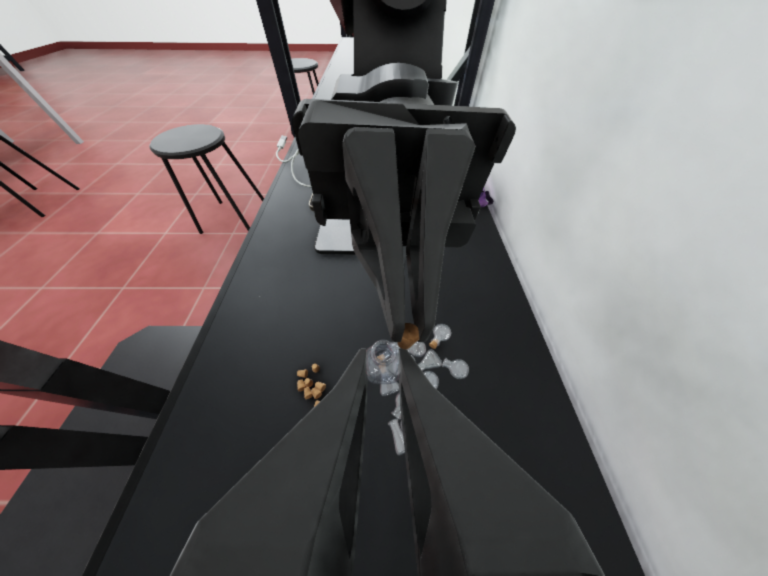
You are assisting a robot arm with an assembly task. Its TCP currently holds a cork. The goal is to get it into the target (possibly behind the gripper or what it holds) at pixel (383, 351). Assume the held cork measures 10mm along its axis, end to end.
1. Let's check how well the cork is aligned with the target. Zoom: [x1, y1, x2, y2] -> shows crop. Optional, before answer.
[360, 280, 460, 380]
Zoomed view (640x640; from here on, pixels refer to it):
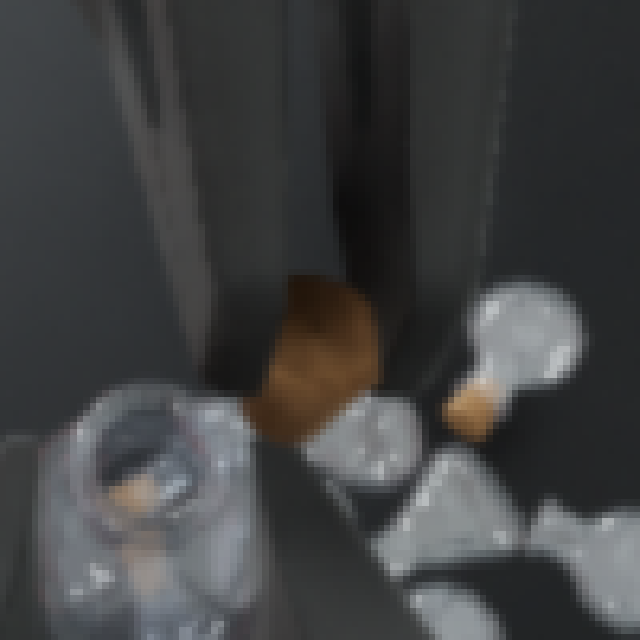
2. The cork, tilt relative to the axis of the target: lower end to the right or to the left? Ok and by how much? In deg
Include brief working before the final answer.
Lower end at (279,410)
10 mm back along its center line: (328,324)
If it were straight, that would be at (292,341)
The difference has a component of 34.5 px to the right
At about 17.91 px/mm, that's 34.5 / 17.91 = 1.9 mm
Its upper end leans asin(1.9 / 10) = 11° that way, so its lower end points to the left
=> left, 11°
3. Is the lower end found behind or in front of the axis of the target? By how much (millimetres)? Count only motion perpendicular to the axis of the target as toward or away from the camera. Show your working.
Lower end at (279,410), target at (150,455)
Gap along the axis ≈ 2.0 mm
Pushed straight in, it lands at (276,423)
Its miss has a component of 47.4 px away from the viewer
Scale that way ≈ 15.52 px/mm
Offset = 47.4 / 15.52 = 3.1 mm
=> behind, 3.1 mm
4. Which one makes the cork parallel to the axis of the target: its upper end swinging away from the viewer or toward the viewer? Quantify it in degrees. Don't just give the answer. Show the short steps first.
Lower end at (279,410)
10 mm back along its center line: (328,324)
If it were straight, that would be at (292,341)
The difference has a component of 24.1 px away from the viewer
At about 16.32 px/mm, that's 24.1 / 16.32 = 1.5 mm
Its upper end leans asin(1.5 / 10) = 9° that way, so its lower end points toward the viewer
=> toward, 9°
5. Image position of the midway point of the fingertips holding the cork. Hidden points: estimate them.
(331,361)
